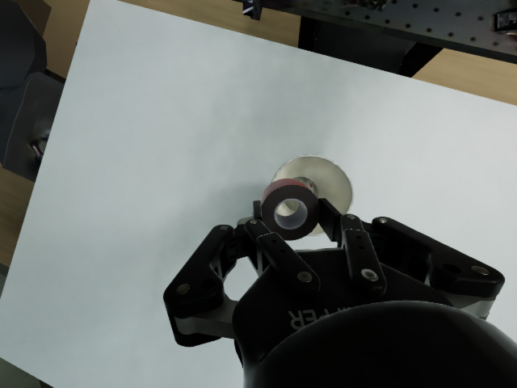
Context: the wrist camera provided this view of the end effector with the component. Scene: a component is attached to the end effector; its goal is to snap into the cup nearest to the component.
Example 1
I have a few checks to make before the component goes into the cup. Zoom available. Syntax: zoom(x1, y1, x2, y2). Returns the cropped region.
zoom(160, 70, 390, 300)
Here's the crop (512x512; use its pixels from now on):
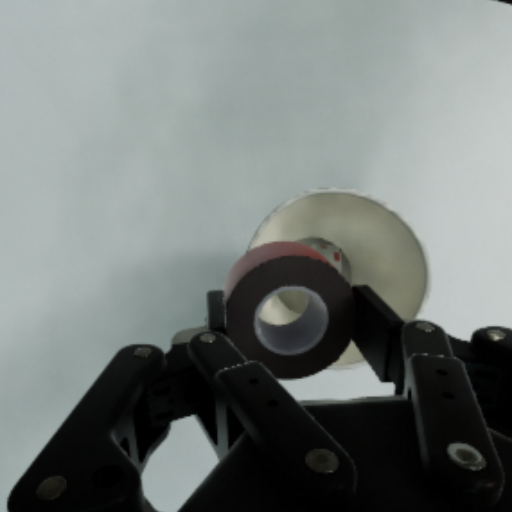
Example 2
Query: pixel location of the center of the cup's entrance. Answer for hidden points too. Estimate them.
(334, 278)
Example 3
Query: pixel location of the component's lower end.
(280, 298)
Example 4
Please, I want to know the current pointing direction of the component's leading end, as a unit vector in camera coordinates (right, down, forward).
[-0.03, -0.30, 0.95]
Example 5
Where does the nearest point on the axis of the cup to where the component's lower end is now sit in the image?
(340, 278)
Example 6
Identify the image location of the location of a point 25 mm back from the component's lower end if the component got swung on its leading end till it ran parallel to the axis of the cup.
(281, 302)
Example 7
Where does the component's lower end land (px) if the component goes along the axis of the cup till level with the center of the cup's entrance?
(280, 296)
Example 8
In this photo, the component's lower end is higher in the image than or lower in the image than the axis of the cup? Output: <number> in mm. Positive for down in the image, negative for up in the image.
9.2
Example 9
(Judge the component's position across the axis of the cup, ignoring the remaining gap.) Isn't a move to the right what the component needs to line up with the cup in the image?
Yes
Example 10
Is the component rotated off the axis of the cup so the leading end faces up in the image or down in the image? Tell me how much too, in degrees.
up, 17.1 deg
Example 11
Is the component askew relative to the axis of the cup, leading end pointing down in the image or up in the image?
up
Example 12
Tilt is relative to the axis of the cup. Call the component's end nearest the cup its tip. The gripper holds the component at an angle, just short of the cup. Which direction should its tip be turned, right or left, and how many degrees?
Right, 8.7 degrees
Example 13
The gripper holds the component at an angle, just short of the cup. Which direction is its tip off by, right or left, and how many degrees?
Left, 8.7 degrees
